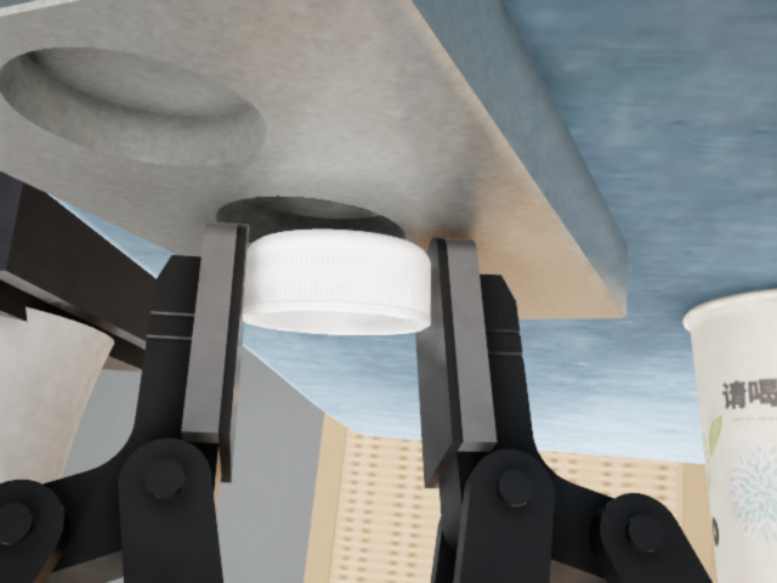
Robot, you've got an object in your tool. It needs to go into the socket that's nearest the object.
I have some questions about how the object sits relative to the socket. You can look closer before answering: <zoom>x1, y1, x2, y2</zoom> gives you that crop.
<zoom>90, 70, 540, 520</zoom>
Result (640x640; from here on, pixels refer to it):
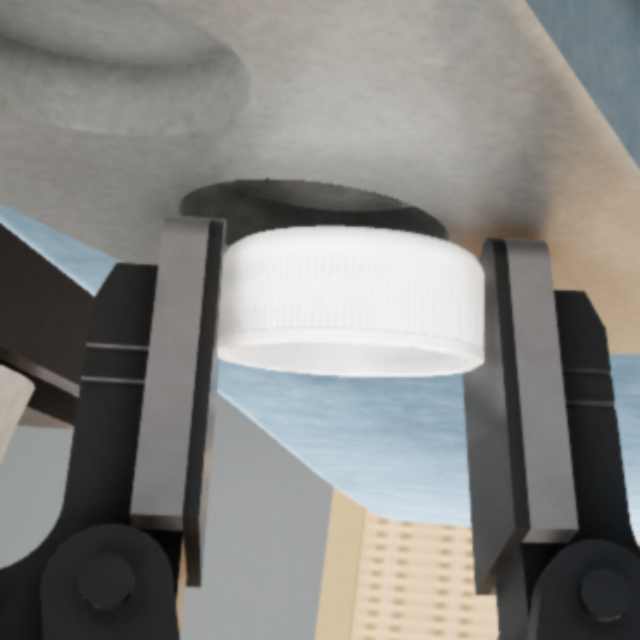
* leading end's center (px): [353, 252]
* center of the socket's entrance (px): [314, 227]
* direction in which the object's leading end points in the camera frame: [0.03, -0.99, 0.17]
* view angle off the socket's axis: 72.6 degrees
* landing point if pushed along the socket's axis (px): [356, 226]
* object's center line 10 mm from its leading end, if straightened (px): [345, 332]
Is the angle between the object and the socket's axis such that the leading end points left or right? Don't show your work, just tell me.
left
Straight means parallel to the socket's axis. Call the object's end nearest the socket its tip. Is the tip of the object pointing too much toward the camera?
Yes
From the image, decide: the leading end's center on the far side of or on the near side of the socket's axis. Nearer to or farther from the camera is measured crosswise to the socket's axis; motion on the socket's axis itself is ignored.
near side
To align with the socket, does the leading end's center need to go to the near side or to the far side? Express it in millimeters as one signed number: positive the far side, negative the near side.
2.3
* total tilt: 5.3 degrees
